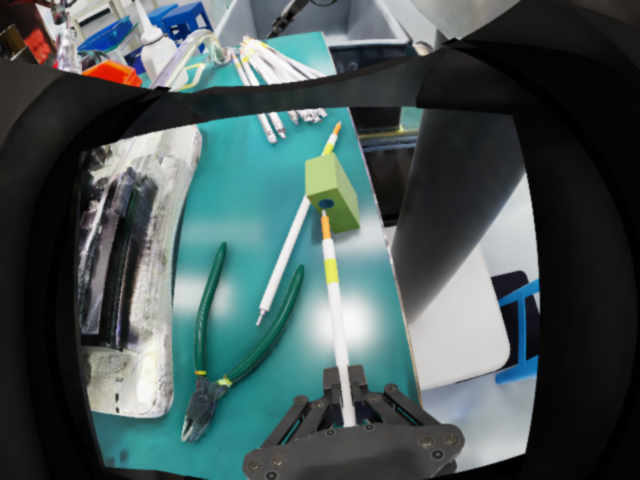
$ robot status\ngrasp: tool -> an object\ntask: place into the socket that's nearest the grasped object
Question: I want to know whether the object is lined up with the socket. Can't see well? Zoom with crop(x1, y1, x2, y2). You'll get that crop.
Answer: crop(260, 160, 360, 260)
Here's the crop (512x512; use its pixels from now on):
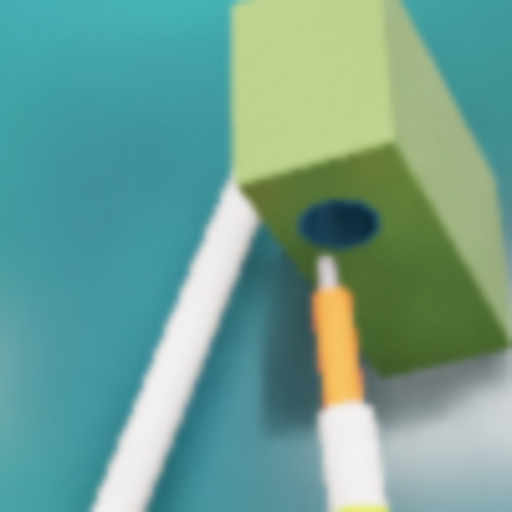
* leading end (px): [326, 260]
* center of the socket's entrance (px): [339, 224]
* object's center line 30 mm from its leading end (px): [349, 446]
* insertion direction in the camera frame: [-0.03, -0.87, 0.49]
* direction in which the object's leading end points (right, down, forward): [-0.10, -0.87, 0.48]
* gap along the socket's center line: 2 mm
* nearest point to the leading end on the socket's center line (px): [340, 239]
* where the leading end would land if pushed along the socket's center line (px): [325, 246]

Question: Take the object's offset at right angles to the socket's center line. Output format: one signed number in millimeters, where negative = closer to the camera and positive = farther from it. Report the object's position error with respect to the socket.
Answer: 5

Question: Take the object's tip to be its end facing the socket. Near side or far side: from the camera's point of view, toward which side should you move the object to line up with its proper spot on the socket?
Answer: Near side

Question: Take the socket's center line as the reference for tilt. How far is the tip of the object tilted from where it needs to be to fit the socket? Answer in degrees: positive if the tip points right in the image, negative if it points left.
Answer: -4°
